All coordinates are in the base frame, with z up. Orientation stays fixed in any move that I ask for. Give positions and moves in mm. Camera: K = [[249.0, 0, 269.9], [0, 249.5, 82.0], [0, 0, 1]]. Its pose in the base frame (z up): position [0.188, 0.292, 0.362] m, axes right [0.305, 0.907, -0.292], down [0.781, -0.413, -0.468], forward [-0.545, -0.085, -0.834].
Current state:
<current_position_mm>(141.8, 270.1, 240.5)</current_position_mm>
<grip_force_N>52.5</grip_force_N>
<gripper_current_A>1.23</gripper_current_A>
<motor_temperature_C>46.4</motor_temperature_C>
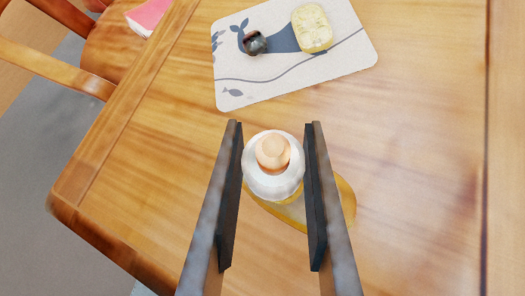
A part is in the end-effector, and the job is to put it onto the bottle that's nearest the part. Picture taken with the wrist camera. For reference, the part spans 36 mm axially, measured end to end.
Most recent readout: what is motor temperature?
46.4 C
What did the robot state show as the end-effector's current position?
(141.8, 270.1, 240.5)
